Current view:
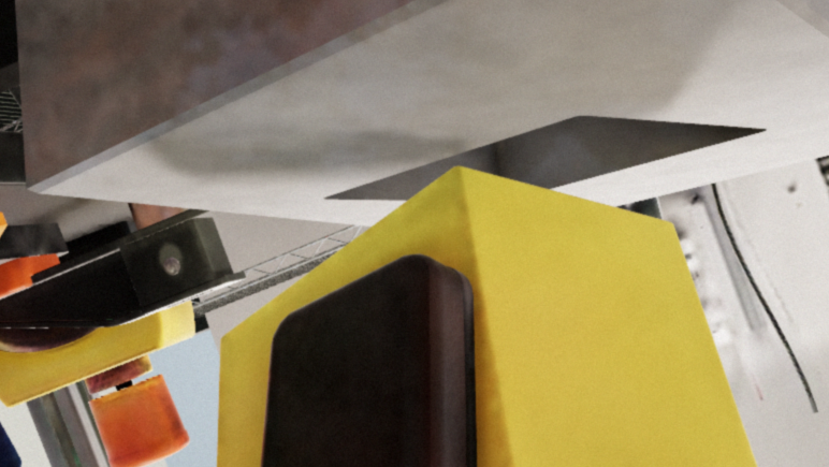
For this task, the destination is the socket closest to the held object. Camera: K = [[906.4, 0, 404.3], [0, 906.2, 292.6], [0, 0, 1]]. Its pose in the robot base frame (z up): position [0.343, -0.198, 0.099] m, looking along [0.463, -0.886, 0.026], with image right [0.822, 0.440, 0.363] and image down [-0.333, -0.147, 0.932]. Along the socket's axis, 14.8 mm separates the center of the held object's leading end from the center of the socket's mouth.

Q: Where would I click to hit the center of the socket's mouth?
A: (534, 166)
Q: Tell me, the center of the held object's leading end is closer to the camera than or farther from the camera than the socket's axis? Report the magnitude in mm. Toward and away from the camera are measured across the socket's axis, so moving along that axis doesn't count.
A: 10.6 mm closer
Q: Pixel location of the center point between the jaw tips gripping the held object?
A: (468, 347)
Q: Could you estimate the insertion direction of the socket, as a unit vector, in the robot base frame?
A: [0.29, 0.00, -0.96]
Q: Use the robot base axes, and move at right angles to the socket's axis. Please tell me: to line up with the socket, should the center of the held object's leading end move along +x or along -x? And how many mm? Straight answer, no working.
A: 16.2 mm +x
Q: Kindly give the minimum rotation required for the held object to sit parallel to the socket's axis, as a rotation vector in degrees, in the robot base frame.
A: [25, 12, 8]
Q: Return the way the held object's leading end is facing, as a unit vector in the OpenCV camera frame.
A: [-0.11, -0.81, 0.58]
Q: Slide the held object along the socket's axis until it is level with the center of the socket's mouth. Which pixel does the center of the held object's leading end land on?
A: (423, 159)
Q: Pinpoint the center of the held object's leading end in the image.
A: (437, 282)
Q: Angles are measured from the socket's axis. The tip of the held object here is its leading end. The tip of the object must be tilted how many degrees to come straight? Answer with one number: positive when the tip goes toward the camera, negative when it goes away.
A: +29°
